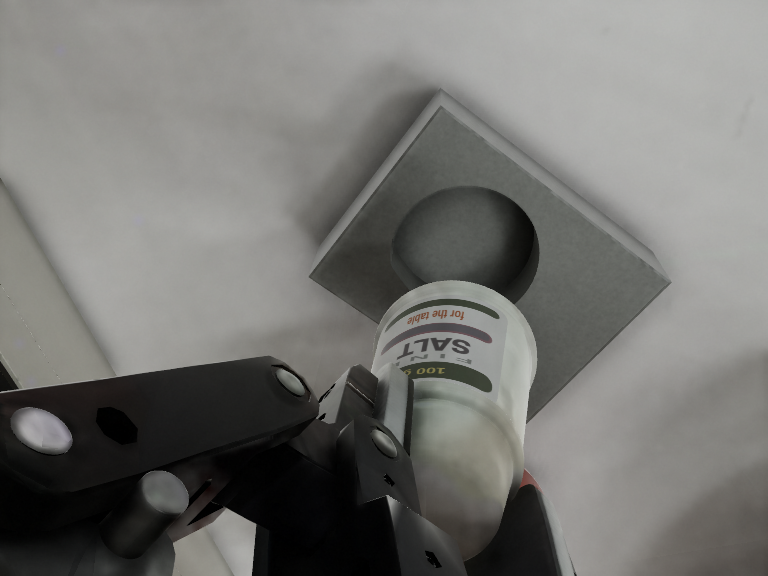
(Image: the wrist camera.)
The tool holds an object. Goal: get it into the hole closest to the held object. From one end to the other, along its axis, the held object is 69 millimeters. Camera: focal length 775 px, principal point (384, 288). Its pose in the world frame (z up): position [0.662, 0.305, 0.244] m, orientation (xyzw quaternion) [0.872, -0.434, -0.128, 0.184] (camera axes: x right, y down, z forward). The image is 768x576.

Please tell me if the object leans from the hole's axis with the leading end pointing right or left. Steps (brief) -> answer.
Leading end at (454, 353)
50 mm back along its center line: (436, 463)
If it were straight, that would be at (458, 469)
The difference has a component of 21.4 px left
At about 4.59 px/mm, that's 21.4 / 4.59 = 4.7 mm
Its rear end leans asin(4.7 / 50) = 5° that way, so its leading end points right
So: Right

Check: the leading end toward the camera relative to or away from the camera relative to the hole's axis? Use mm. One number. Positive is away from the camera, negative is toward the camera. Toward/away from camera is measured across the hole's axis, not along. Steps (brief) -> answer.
Leading end at (454, 353), hole at (464, 256)
Gap along the axis ≈ 33.3 mm
Pushed straight in, it lands at (452, 299)
Its miss has a component of 41.8 px away from the camera
Scale that way ≈ 2.92 px/mm
Offset = 41.8 / 2.92 = 14.3 mm
So: +14.3

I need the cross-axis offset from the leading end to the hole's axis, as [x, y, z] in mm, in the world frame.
[13.6, 6.2, 0.0]

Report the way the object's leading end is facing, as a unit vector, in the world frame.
[0.04, -0.09, -1.00]

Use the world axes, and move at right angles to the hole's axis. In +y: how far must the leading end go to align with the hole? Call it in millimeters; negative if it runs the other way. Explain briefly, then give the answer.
Move right ≈ 4.3 mm, along [0.66, -0.75, 0.00]
Move away from the camera ≈ -14.3 mm, along [-0.75, -0.66, 0.00]
y: 4.3 × -0.75 + -14.3 × -0.66 = 6.2 mm
So: +6.2

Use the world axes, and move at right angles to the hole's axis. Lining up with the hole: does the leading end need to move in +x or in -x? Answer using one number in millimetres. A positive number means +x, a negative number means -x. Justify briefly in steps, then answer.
Move right ≈ 4.3 mm, along [0.66, -0.75, 0.00]
Move away from the camera ≈ -14.3 mm, along [-0.75, -0.66, 0.00]
x: 4.3 × 0.66 + -14.3 × -0.75 = 13.6 mm
So: +13.6

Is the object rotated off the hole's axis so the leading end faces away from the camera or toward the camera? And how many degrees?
Away, 2°

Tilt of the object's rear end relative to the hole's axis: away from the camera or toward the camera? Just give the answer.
Toward
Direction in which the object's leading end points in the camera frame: [0.16, -0.41, 0.90]
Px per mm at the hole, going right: 3.3
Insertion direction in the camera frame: [0.06, -0.43, 0.90]
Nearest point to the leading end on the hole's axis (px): (468, 306)
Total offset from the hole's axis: 15.0 mm
